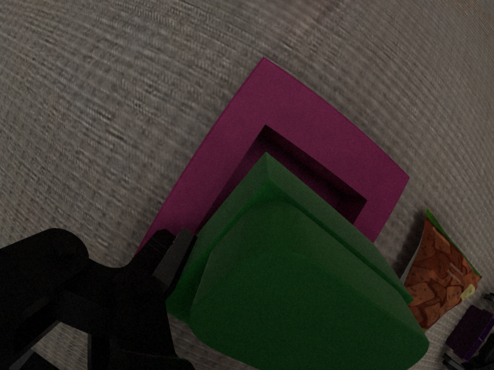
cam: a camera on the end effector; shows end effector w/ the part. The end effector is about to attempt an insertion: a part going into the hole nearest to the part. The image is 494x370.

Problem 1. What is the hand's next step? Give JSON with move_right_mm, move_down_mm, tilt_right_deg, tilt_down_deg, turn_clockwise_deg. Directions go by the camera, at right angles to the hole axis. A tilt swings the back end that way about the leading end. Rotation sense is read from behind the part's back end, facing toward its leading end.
{"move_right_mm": 6.9, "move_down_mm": -11.4, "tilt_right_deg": 10, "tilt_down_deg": -11, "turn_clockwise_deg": -5}

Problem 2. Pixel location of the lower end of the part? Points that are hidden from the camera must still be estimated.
(275,257)

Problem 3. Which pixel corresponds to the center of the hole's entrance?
(284,222)

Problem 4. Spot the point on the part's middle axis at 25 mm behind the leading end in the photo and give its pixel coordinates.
(277,297)

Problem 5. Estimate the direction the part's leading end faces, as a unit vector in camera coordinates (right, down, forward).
[0.06, -0.29, 0.96]

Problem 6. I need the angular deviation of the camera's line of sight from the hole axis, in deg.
21

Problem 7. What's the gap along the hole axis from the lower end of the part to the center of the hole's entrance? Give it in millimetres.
12.8 mm

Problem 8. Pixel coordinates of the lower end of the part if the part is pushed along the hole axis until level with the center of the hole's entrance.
(269,246)

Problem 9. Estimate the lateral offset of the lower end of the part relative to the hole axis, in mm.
13.4
